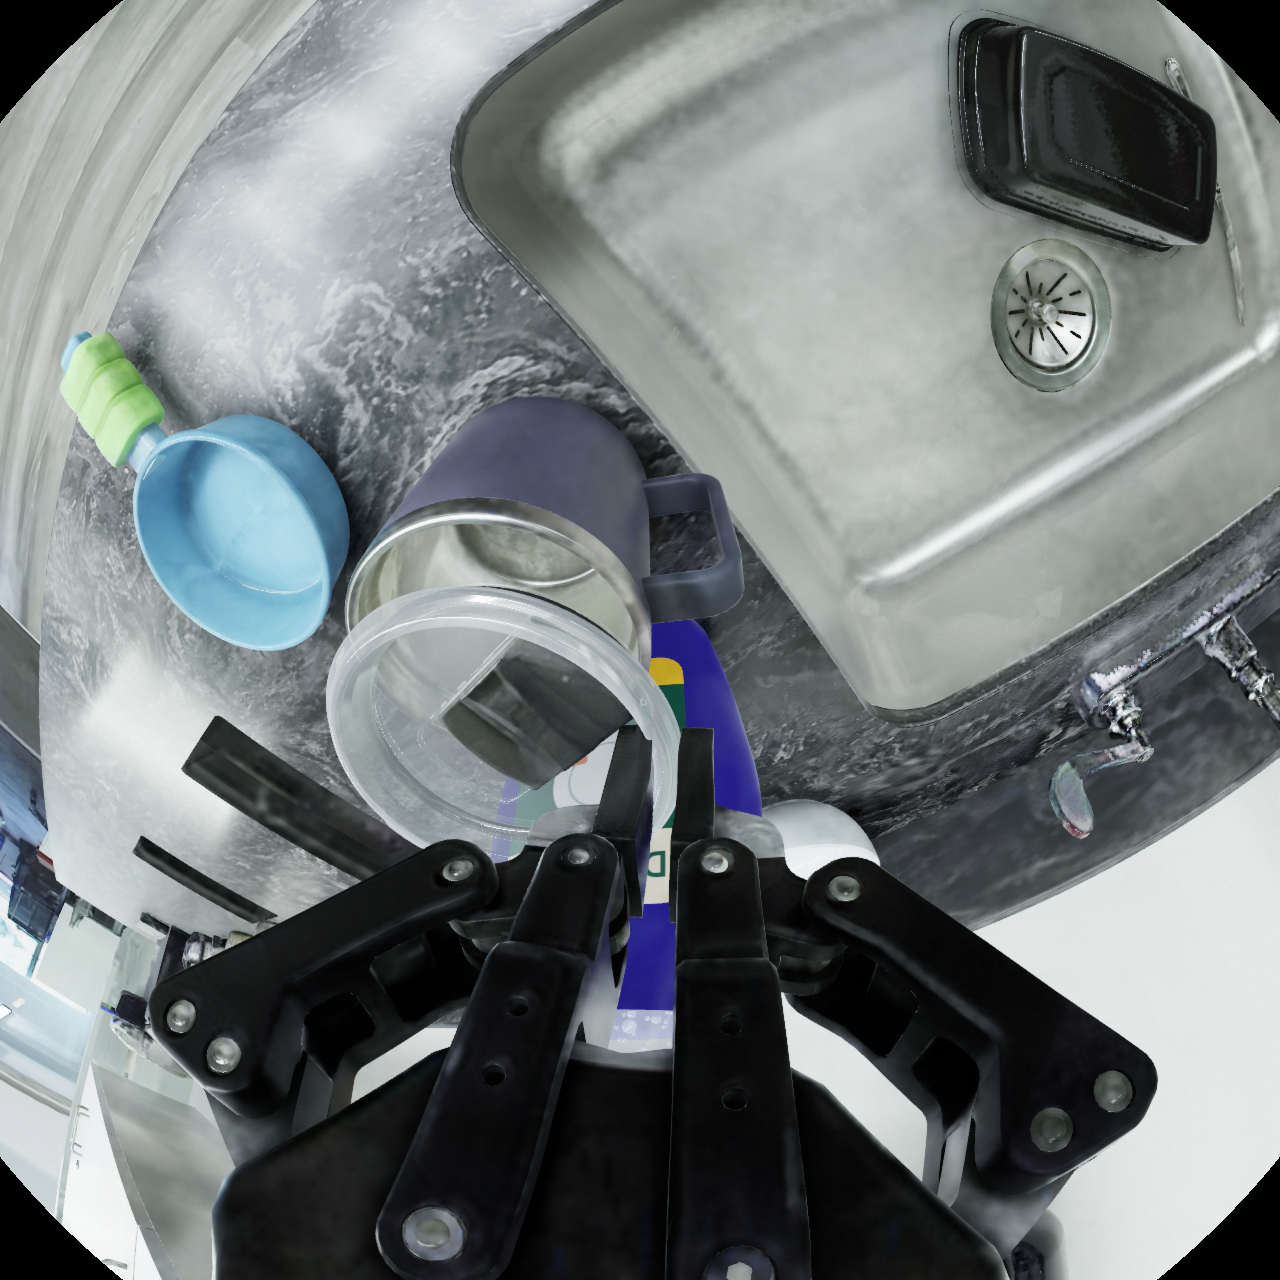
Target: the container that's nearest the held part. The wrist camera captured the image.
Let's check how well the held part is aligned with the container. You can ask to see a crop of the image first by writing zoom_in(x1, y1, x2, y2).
zoom_in(140, 360, 770, 990)
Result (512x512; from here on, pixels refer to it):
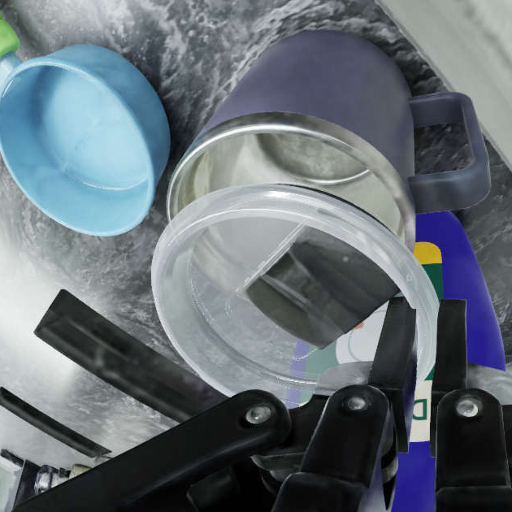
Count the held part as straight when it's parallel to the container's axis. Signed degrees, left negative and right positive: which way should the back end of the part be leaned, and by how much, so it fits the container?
+7°
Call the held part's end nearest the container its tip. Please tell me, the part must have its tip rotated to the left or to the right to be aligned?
To the left.
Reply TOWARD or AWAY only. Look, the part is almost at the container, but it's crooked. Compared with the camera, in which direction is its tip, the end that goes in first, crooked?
AWAY
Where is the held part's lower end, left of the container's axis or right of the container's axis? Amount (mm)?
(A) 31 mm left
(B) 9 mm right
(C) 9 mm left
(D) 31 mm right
B
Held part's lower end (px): (299, 294)
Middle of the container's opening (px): (285, 239)
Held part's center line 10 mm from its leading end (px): (291, 315)
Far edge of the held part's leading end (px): (278, 368)
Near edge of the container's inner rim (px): (310, 138)
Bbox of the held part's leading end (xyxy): [187, 180, 424, 377]
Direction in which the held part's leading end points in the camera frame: [0.07, -0.51, 0.86]
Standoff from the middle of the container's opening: 22 mm
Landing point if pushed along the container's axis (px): (310, 245)
